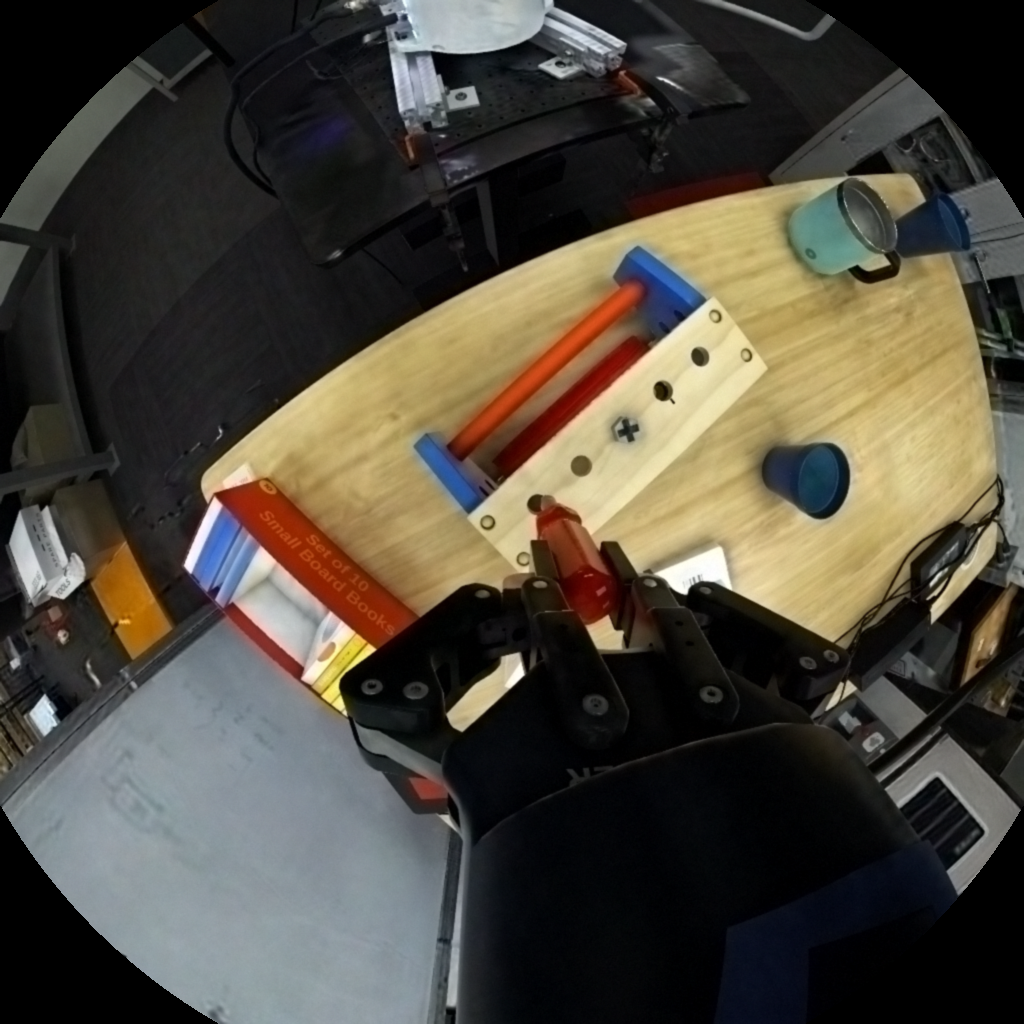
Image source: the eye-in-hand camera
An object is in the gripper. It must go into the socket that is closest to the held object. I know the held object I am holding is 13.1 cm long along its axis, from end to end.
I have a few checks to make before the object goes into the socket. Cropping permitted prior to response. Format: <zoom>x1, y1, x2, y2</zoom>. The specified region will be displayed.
<zoom>500, 420, 600, 520</zoom>
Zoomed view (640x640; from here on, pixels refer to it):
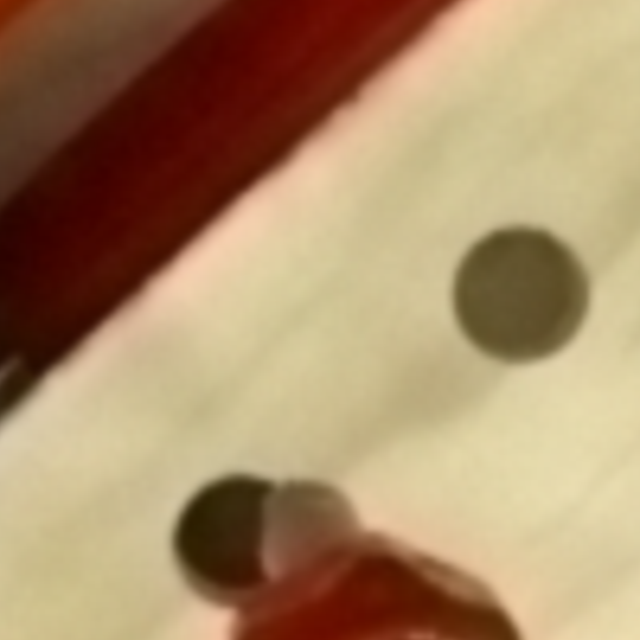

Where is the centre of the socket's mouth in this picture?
(242, 542)

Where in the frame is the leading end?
(293, 497)

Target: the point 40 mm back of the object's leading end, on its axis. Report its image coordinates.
(346, 625)

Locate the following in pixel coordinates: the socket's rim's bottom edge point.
(241, 608)

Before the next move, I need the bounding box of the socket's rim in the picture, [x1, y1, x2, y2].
[174, 476, 309, 608]

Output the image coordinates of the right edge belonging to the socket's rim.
(310, 542)

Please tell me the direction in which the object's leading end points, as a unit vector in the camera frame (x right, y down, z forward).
[-0.04, -0.31, 0.95]

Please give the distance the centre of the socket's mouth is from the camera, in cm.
28.4 cm

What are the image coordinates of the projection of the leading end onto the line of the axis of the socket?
(248, 576)

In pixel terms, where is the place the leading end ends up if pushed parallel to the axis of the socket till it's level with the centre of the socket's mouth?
(284, 468)

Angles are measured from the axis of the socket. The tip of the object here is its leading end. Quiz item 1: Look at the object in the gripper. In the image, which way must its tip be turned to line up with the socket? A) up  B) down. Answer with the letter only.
B

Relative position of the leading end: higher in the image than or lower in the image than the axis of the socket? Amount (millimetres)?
higher, 8 mm

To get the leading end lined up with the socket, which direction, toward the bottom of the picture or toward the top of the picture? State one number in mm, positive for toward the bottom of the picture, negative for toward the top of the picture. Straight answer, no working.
8

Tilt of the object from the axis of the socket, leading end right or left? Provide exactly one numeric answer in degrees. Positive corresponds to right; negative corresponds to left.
-3
